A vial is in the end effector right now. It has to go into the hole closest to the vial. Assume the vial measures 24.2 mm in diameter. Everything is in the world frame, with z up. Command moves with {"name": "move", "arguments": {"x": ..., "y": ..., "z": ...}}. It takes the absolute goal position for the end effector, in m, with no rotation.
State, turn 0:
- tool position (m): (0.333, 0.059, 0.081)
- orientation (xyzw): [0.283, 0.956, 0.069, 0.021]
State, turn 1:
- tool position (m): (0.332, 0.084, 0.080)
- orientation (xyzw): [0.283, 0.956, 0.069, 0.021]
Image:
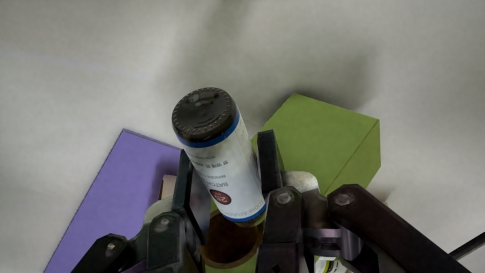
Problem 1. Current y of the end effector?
0.084
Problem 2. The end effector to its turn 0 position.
{"name": "move", "arguments": {"x": 0.333, "y": 0.059, "z": 0.081}}
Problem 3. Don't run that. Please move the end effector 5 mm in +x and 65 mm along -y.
{"name": "move", "arguments": {"x": 0.337, "y": 0.019, "z": 0.080}}
